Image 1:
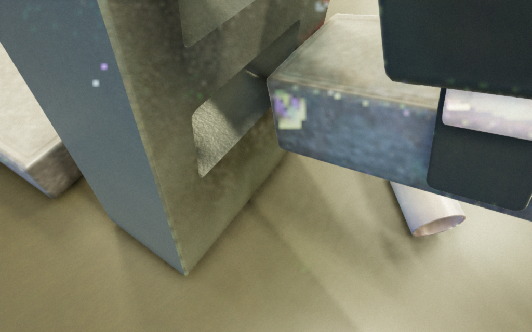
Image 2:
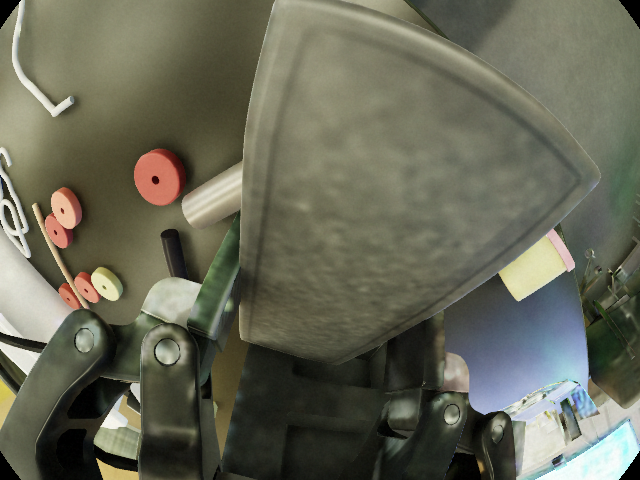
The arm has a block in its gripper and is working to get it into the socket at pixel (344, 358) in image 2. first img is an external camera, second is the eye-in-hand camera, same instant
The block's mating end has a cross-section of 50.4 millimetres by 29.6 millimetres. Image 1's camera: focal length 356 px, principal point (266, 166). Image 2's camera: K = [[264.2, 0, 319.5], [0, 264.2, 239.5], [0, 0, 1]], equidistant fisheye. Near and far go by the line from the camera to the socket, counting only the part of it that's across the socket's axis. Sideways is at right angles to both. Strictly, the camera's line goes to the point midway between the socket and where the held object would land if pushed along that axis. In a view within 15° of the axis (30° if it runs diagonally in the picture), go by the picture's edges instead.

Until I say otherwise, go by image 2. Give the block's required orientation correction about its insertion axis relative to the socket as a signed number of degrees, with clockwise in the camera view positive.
-2.1°
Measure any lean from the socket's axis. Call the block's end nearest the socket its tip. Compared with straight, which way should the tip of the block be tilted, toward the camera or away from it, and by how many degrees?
Toward the camera, 19.3°
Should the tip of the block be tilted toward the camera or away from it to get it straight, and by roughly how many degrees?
Toward the camera, 19.3°
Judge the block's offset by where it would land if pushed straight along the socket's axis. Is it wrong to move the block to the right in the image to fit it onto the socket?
No
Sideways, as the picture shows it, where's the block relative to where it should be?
Too far left
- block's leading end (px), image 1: (305, 79)
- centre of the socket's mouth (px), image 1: (250, 99)
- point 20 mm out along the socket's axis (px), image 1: (304, 129)
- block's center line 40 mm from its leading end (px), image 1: (417, 97)
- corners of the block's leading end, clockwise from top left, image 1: (260, 78), (332, 11), (336, 79), (276, 150)
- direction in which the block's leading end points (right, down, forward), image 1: [-0.82, -0.27, 0.51]
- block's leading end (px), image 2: (295, 327)
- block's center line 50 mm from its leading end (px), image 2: (323, 285)
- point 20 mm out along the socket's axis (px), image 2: (360, 337)
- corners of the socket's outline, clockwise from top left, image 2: (297, 323), (384, 342), (391, 390), (291, 375)
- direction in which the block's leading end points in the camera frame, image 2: [-0.27, 0.57, 0.78]
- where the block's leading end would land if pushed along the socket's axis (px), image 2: (292, 333)
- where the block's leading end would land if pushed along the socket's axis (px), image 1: (293, 72)
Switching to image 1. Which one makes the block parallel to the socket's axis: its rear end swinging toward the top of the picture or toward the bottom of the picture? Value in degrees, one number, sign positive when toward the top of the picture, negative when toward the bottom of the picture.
-15.0
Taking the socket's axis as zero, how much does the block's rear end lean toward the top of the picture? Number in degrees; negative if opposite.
15.0
